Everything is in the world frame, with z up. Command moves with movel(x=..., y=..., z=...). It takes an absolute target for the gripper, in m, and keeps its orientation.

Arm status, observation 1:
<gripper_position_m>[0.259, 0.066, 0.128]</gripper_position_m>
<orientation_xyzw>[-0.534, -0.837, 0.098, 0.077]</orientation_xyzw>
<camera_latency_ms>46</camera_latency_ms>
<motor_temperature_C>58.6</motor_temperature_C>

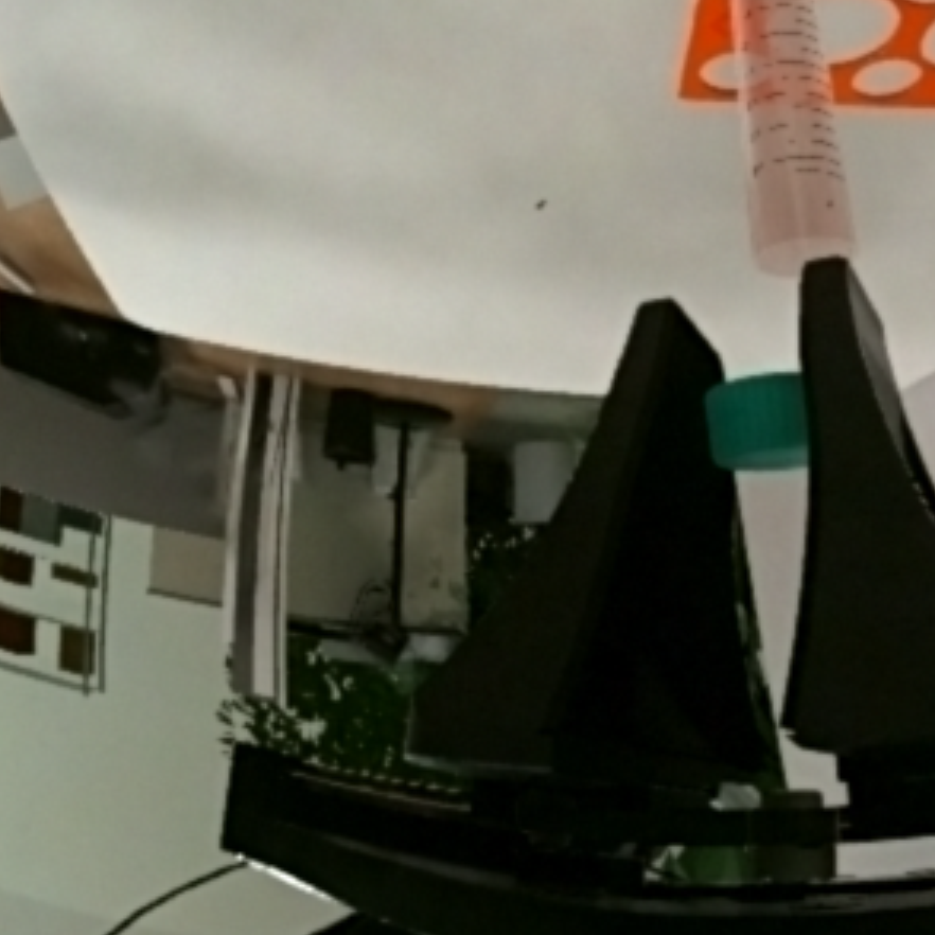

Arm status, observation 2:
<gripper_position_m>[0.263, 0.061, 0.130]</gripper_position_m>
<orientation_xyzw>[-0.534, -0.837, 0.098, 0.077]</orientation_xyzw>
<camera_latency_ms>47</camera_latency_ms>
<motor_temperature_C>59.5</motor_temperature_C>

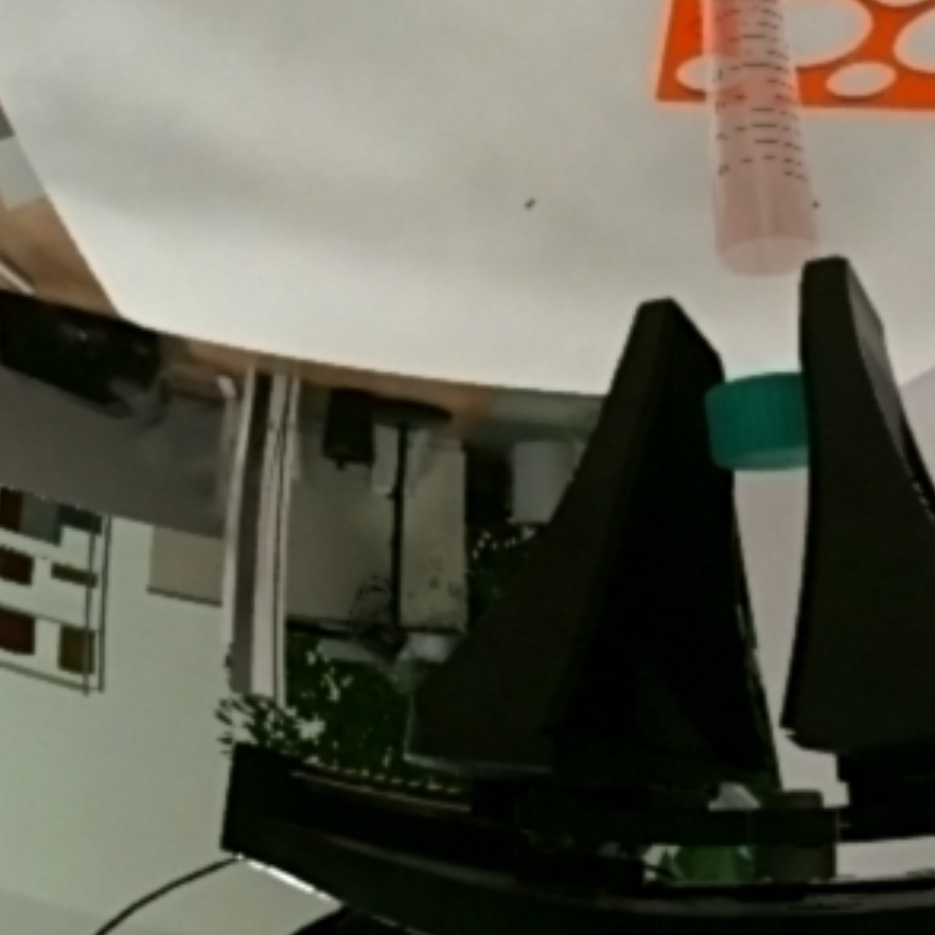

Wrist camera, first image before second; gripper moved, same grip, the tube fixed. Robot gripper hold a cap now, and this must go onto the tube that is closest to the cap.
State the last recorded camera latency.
47 ms
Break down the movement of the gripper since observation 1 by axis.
[0.004, -0.005, 0.002]
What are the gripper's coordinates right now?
[0.263, 0.061, 0.130]
